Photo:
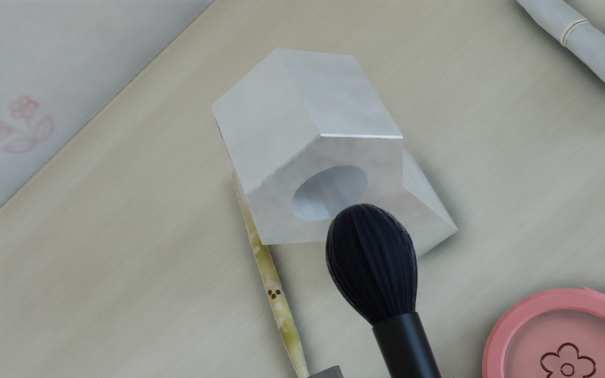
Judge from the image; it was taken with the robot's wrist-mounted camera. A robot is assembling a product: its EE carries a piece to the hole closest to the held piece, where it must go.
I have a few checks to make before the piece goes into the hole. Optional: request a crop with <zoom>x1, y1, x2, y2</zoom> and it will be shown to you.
<zoom>170, 38, 510, 378</zoom>
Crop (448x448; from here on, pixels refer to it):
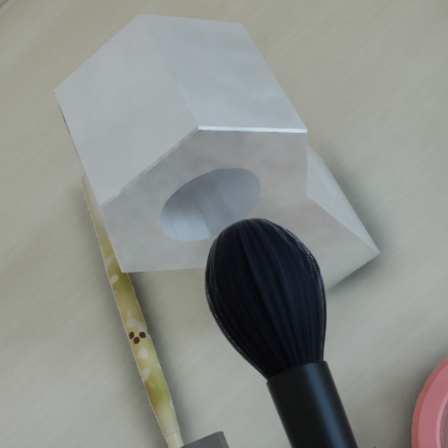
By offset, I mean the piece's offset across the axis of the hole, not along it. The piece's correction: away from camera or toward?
Away from the camera.
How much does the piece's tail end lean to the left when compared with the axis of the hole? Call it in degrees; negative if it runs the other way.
5
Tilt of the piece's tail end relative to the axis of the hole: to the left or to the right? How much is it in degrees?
5 degrees left
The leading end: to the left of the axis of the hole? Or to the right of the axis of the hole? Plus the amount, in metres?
0.0041 m right
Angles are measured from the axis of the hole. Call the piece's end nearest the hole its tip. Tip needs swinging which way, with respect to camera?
Away from the camera.
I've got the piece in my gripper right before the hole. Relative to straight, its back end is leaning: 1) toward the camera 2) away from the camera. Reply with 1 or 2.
2
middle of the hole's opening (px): (211, 205)
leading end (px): (239, 224)
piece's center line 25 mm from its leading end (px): (275, 319)
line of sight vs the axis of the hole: 56 degrees
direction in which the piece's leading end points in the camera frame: [-0.31, -0.86, 0.40]
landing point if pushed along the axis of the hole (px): (220, 188)
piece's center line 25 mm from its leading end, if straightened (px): (281, 308)
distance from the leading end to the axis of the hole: 0.0066 m
